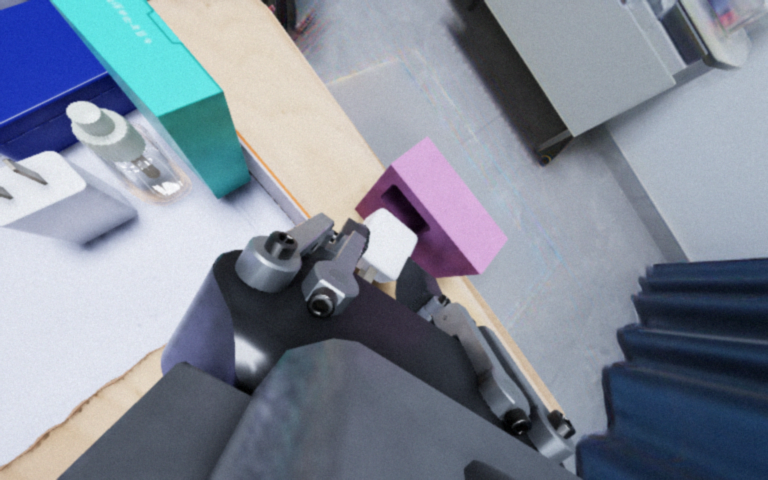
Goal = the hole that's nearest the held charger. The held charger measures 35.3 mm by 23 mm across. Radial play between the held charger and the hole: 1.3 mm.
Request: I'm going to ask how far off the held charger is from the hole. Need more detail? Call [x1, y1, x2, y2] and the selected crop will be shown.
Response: [300, 140, 460, 300]
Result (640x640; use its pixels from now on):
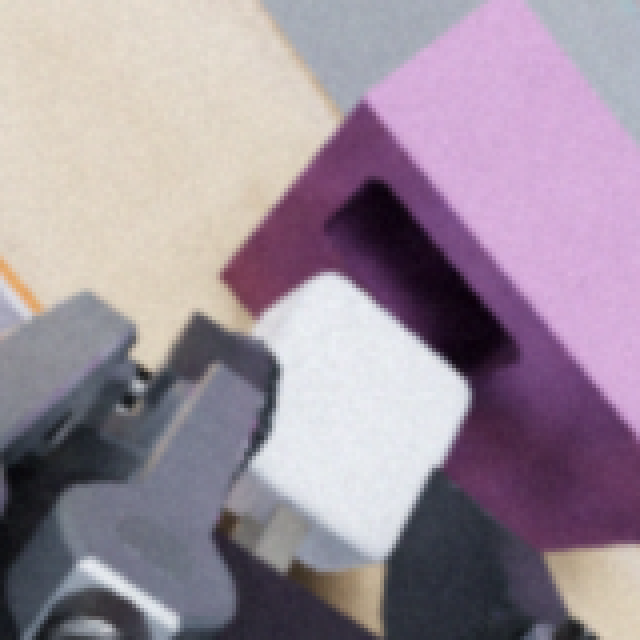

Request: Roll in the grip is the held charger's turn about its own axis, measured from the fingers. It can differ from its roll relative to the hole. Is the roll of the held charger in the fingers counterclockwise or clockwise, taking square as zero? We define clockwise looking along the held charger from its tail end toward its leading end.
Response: clockwise

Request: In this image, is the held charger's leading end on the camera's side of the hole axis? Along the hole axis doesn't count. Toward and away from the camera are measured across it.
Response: no

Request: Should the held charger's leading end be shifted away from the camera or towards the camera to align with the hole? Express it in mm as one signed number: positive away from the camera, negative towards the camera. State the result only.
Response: -10.8

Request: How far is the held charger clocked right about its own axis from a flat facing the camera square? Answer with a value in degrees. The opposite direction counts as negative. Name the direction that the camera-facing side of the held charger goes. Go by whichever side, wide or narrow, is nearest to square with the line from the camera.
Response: +20

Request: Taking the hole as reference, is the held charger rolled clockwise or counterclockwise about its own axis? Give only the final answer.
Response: clockwise

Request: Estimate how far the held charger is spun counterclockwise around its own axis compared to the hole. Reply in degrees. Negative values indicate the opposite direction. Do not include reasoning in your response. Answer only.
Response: -5

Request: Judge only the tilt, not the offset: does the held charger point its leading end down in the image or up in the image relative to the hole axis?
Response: up

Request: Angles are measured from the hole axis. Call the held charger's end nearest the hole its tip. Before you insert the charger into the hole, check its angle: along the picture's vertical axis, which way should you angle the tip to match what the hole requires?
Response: Down

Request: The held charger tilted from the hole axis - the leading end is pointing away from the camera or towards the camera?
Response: away
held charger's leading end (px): (374, 341)
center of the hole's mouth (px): (417, 289)
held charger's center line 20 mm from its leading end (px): (325, 430)
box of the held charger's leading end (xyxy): [277, 262, 476, 408]
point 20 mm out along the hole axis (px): (337, 361)
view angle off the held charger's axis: 58 degrees
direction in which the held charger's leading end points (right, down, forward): [0.43, -0.77, 0.47]
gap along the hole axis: 7.0 mm
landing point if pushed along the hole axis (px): (400, 317)
